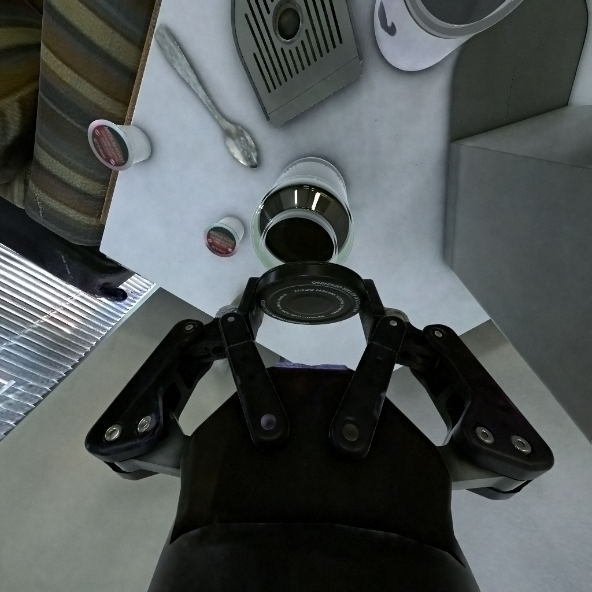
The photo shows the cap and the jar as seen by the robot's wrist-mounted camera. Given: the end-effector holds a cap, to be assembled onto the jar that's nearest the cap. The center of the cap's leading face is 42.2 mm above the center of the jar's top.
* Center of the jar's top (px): (297, 254)
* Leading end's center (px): (310, 291)
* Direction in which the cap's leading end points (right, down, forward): [0.03, -0.89, 0.46]
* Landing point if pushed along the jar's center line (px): (313, 260)
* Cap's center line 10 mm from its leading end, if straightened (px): (309, 301)
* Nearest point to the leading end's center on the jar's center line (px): (290, 284)
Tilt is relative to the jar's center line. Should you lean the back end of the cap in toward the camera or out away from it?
toward
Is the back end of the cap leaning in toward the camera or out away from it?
away
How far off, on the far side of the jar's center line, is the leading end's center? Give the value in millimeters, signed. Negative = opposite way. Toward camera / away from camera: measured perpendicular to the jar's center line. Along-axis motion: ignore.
+3.4
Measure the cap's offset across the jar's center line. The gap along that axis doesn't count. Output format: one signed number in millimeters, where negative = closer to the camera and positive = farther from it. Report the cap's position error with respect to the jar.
3.4
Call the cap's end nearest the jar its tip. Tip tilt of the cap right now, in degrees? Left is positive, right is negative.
+6°
